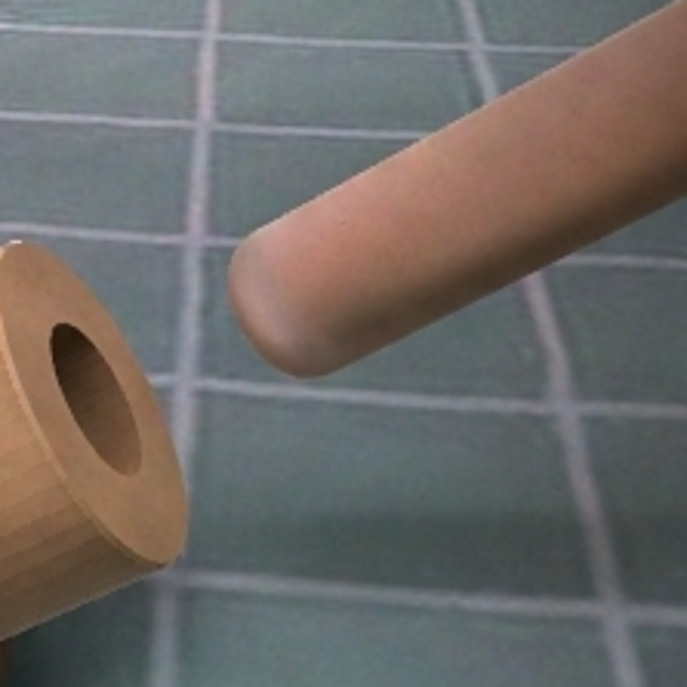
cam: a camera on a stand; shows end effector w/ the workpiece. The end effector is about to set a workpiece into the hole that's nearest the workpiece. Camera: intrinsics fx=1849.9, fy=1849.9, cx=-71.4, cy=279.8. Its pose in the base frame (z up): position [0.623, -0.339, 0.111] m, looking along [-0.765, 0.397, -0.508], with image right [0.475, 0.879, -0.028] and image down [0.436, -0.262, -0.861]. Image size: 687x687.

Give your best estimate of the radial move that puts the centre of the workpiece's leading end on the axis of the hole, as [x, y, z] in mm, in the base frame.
[4.6, -6.1, 3.5]
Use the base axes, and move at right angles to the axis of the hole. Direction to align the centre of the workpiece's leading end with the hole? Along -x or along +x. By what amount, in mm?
4.6 mm +x
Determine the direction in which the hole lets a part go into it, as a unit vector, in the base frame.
[-0.48, -0.68, -0.55]
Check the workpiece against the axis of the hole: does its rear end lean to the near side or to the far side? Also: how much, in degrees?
5 degrees to the near side
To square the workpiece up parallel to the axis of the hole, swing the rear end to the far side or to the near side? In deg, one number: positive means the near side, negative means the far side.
-5
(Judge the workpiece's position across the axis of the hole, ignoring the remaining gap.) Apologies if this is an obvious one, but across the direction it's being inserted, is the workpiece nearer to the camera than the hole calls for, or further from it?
further
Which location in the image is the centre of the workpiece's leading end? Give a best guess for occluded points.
(256, 321)
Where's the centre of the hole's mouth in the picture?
(96, 398)
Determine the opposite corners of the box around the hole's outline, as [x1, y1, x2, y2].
[50, 322, 141, 476]
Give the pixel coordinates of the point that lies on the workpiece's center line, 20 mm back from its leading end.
(441, 224)
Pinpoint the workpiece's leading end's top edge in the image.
(223, 261)
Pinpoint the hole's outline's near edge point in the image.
(70, 411)
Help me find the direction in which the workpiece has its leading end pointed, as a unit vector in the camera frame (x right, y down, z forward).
[-0.76, 0.45, 0.46]
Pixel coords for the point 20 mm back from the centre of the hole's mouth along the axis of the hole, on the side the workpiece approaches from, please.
(282, 306)
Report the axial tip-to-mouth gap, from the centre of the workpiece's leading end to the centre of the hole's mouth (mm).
15.1
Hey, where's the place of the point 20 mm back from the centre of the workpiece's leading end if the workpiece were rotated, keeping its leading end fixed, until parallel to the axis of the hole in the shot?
(446, 227)
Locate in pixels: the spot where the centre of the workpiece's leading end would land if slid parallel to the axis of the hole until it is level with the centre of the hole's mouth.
(122, 387)
